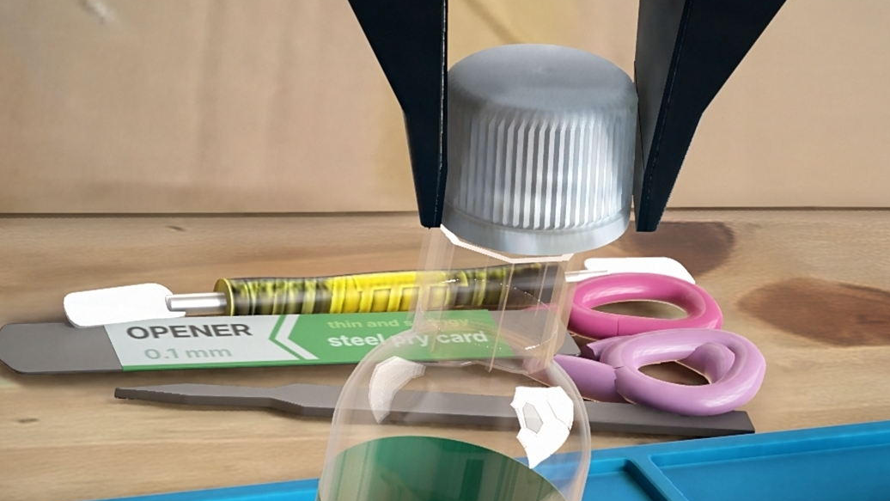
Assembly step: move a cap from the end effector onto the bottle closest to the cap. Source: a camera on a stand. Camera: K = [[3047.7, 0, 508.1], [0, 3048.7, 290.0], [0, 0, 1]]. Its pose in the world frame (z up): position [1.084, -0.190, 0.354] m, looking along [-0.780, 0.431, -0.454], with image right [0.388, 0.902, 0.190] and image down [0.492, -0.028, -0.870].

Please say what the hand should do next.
Swing the cap's tail end 8° to the right, pivoting on its leading end. Move the cap 3.5 mm to the left and 4.6 mm further from the camera. Then guide it straight on.
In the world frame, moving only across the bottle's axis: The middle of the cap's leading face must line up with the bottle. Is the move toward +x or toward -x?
-x
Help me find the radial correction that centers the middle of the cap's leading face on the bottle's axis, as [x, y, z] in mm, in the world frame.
[-5.7, -0.8, 0.0]
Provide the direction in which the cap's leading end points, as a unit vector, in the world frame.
[0.07, 0.12, -0.99]
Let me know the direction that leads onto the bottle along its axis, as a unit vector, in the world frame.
[0.00, 0.00, -1.00]
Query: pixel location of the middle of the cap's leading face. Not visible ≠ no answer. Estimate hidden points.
(532, 212)
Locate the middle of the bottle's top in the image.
(507, 225)
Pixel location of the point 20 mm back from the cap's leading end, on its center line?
(539, 99)
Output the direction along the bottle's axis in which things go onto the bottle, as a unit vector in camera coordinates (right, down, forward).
[-0.19, 0.87, 0.45]
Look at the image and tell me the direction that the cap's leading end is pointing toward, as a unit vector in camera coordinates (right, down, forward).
[-0.05, 0.89, 0.45]
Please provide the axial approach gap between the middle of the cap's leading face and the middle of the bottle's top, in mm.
5.4 mm
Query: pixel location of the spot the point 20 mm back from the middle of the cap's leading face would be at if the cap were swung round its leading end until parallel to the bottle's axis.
(556, 101)
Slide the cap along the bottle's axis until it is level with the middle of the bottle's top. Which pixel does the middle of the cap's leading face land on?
(526, 242)
